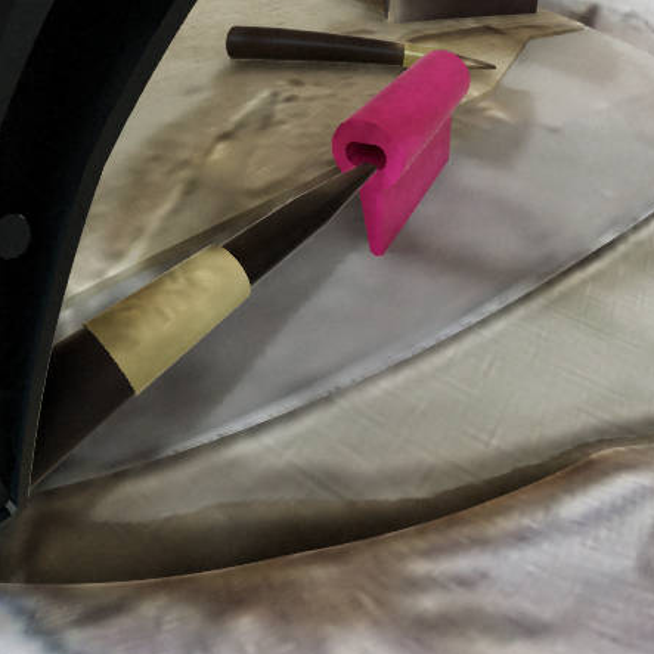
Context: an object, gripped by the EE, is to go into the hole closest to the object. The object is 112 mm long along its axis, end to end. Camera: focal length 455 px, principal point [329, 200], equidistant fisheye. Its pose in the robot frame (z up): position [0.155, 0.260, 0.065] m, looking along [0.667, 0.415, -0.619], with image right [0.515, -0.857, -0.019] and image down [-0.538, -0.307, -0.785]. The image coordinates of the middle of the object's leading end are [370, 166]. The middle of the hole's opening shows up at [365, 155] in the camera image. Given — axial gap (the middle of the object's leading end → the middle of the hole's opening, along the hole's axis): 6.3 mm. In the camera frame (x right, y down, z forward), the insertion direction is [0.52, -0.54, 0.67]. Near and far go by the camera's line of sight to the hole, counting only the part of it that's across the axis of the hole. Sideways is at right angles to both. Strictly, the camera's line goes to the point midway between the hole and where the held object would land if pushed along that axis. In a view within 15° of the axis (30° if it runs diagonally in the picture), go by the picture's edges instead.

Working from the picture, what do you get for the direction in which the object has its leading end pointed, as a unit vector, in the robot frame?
[0.99, -0.10, -0.06]

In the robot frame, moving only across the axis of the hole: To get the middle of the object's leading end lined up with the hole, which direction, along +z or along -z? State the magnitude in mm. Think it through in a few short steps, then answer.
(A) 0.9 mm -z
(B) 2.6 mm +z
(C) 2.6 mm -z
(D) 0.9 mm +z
Move right ≈ -1.8 mm, along [0.00, -0.83, -0.56]
Move farther from the camera ≈ 4.4 mm, along [0.00, 0.56, -0.83]
z: -1.8 × -0.56 + 4.4 × -0.83 = -2.6 mm
=> C

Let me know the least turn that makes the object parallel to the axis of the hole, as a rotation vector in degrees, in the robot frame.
[0, -4, 6]

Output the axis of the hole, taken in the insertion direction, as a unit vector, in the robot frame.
[1.00, 0.00, 0.00]

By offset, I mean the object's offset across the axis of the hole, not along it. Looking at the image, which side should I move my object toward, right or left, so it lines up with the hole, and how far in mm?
Left, 1.8 mm

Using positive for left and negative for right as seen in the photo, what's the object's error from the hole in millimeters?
-1.8 mm

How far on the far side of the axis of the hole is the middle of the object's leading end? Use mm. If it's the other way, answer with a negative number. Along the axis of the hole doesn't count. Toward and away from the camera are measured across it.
-4.4

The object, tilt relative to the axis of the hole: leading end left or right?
right

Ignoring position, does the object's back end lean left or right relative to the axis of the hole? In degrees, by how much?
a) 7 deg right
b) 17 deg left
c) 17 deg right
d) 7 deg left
d

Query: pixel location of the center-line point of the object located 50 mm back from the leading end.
[111, 360]

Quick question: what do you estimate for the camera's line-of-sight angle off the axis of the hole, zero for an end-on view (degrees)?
41 deg

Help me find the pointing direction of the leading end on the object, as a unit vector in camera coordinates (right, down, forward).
[0.60, -0.45, 0.66]

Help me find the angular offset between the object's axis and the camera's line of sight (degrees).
42 deg

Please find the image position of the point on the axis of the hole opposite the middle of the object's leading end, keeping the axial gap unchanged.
[349, 172]

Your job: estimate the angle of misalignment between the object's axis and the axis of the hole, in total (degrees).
7 deg
